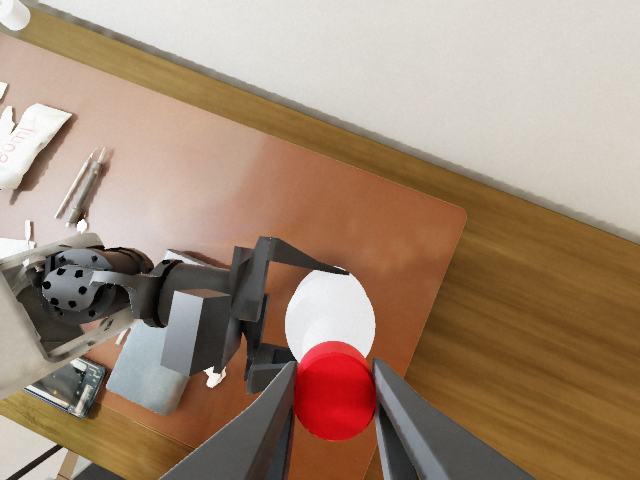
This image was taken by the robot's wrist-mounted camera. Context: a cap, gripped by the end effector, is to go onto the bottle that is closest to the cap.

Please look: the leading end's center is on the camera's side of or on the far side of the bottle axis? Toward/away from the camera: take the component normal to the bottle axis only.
Camera's side
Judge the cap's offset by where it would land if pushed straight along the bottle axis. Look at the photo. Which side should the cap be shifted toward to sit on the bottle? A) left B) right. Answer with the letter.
A
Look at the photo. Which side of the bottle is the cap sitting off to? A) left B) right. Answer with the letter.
B
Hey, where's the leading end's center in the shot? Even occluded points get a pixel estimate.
[333, 379]
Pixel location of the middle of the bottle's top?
[329, 365]
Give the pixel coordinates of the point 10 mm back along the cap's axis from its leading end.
[334, 390]
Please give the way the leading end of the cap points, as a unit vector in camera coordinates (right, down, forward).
[0.02, 0.09, 1.00]
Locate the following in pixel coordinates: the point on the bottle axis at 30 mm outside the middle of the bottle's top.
[328, 395]
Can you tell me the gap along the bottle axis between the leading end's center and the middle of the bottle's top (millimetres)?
24
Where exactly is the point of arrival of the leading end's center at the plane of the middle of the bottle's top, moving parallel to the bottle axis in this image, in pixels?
[333, 357]
